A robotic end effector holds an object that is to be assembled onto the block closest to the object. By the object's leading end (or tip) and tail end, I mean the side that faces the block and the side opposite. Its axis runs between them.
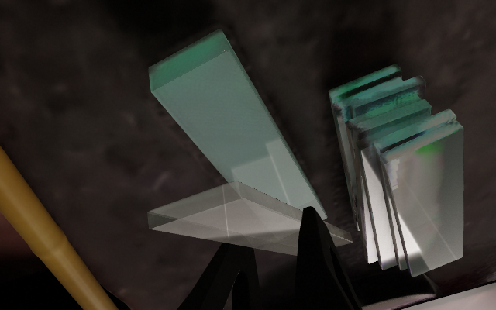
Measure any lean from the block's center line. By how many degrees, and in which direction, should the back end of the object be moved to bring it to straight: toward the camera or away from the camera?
19.8°, toward the camera
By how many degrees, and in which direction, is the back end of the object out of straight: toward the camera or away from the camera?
19.8°, away from the camera
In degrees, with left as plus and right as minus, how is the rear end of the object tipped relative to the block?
+6.7°
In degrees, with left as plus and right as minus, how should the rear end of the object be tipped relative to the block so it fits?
-6.7°
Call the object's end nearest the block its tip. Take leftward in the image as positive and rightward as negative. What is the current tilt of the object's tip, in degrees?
-6.7°
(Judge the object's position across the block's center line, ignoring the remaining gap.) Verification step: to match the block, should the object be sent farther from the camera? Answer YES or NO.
YES
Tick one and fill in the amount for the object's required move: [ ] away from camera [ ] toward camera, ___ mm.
Away from camera, 3.7 mm
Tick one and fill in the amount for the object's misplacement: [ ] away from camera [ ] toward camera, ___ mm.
Toward camera, 3.7 mm
